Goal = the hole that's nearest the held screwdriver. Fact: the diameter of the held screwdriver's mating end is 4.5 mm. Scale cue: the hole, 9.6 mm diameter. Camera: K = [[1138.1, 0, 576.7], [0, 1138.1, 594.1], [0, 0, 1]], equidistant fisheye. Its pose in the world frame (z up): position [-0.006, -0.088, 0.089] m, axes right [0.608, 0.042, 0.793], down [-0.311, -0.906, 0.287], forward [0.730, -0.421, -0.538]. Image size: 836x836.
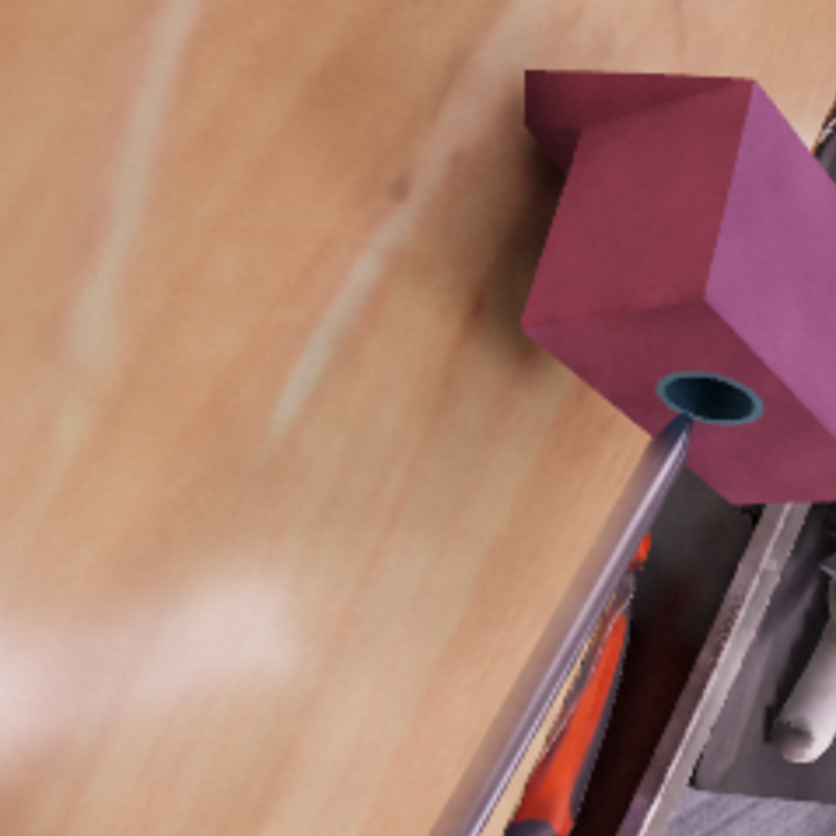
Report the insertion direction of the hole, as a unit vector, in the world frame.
[0.63, 0.74, -0.22]
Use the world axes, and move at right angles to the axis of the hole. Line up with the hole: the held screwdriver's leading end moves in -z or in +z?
+z
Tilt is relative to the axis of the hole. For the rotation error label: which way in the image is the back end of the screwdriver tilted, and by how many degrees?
Left, 15°
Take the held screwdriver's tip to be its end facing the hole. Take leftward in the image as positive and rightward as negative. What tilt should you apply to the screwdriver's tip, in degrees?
15°
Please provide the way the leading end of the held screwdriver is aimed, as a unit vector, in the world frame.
[0.75, 0.67, 0.00]
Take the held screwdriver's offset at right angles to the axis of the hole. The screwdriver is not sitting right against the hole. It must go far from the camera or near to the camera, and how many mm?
Near to the camera, by 2.3 mm.
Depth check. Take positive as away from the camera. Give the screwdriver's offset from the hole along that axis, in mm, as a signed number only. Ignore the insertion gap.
+2.3
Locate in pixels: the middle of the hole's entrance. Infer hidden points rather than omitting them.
[709, 399]
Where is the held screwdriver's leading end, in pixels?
[686, 417]
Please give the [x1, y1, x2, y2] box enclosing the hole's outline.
[664, 376, 754, 420]
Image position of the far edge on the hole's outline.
[704, 418]
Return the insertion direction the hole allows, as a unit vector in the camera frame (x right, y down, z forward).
[0.24, -0.93, 0.27]
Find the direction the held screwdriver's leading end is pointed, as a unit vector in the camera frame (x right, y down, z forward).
[0.48, -0.84, 0.27]
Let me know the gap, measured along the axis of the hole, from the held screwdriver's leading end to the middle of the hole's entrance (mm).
1.6
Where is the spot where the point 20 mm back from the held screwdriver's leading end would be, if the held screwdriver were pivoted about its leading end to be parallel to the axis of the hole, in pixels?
[644, 591]
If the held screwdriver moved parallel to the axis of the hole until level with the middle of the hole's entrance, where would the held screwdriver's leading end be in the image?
[689, 404]
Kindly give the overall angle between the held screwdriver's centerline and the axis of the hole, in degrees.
15
